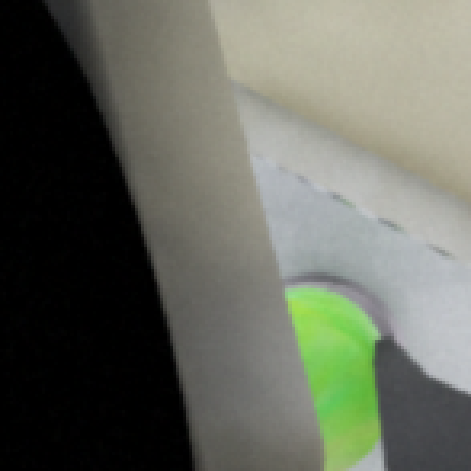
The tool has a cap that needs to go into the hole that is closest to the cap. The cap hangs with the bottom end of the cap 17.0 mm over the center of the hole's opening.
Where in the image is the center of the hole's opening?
(322, 346)
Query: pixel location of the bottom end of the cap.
(307, 359)
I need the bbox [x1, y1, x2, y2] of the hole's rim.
[252, 281, 395, 407]
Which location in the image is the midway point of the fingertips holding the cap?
(309, 387)
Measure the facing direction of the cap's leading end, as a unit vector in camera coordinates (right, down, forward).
[0.07, -0.24, 0.97]
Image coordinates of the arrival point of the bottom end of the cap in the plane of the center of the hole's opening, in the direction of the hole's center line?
(321, 315)
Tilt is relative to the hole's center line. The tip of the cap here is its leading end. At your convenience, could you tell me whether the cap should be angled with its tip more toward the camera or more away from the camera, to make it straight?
Toward
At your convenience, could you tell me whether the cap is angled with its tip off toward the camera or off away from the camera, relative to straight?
Away
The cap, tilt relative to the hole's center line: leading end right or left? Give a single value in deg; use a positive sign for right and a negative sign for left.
-5
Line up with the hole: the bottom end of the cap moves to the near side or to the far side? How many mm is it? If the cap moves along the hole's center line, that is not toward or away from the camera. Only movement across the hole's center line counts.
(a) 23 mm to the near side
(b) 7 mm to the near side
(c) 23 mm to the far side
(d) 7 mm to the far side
d
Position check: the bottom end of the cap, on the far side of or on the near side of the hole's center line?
near side
